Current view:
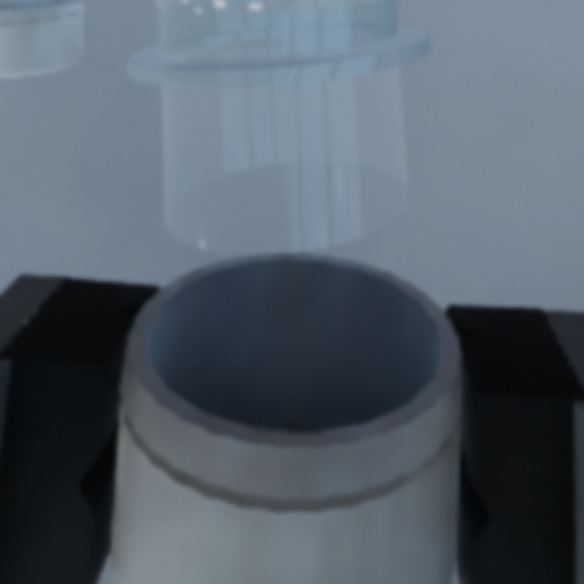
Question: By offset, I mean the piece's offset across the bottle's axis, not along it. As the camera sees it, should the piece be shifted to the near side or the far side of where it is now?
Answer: the far side
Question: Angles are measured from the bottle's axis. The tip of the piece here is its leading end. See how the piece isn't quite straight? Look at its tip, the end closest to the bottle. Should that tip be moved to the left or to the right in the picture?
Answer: Left
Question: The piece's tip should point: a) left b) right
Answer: a
